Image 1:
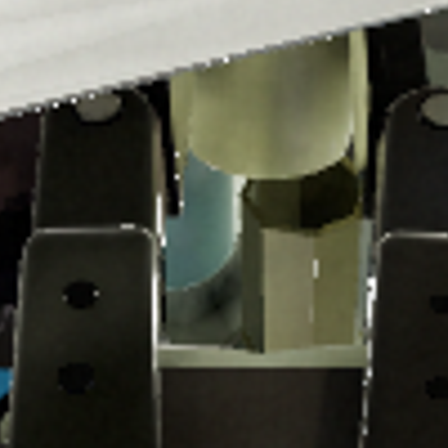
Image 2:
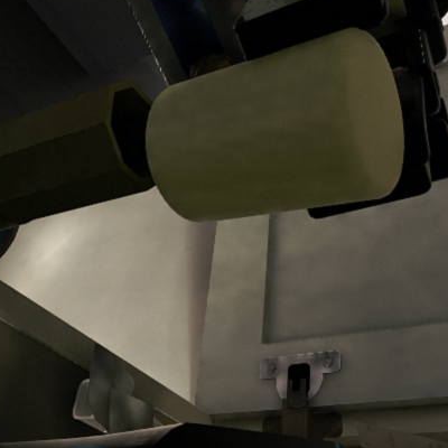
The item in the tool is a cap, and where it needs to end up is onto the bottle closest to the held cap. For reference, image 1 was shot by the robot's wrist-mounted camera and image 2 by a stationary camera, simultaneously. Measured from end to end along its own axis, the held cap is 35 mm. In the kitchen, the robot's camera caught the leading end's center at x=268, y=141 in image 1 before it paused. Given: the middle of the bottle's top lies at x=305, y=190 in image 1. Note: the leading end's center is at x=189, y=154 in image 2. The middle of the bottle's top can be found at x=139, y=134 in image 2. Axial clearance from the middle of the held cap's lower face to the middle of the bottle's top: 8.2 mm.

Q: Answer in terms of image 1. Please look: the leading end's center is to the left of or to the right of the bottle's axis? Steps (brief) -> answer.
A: Leading end at x=268, y=141, bottle at x=305, y=190
Gap along the axis ≈ 8.2 mm
Pushed straight on, it lands at x=269, y=182
Its miss has a component of 36.5 px left
Scale that way ≈ 6.49 px/mm
Offset = 36.5 / 6.49 = 5.6 mm
So: Left
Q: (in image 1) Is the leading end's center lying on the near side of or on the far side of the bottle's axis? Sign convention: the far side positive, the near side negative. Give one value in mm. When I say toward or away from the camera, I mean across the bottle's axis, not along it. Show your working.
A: Image 1: leading end at x=268, y=141, bottle at x=305, y=190
Image 2: leading end at x=189, y=154, bottle at x=139, y=134
Let g be the gap along the axis, d the offset away from image 1's camera, and s the offset to the right in image 1
s ≈ -5.6 mm
In image 1 it looks 7.3 mm out along the axis: 0.74 g + 0.67 d + 0.01 s = 7.3
In image 2 it looks 7.2 mm out along the axis: 0.88 g - 0.45 d - 0.16 s = 7.2
Solving: g = 8.2 mm, d = 2.0 mm
So: 2.0
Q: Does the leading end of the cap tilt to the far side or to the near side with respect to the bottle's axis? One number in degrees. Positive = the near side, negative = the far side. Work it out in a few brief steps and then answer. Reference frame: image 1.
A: Leading end at x=268, y=141
10 mm back along its center line: x=269, y=81
If it were straight, that would be at x=267, y=89
The difference has a component of 8.4 px to the far side
At about 4.15 px/mm, that's 8.4 / 4.15 = 2.0 mm
Its rear end leans asin(2.0 / 10) = 12° that way, so its leading end points to the near side
So: 12
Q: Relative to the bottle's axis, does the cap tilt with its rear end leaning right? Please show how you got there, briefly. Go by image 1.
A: Leading end at x=268, y=141
10 mm back along its center line: x=269, y=81
If it were straight, that would be at x=267, y=89
The difference has a component of 1.8 px right
At about 6.83 px/mm, that's 1.8 / 6.83 = 0.3 mm
Its rear end leans asin(0.3 / 10) = 2° that way, so its leading end points left
So: Yes
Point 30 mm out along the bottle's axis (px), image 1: x=307, y=29
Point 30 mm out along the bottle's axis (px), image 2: x=297, y=85
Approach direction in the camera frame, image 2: [-0.89, 0.19, 0.42]
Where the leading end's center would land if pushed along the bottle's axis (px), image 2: x=149, y=165
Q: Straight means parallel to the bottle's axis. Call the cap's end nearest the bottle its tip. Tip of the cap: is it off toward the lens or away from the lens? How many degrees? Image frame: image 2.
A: Away from the lens, 11°
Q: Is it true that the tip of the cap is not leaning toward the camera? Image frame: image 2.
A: Yes
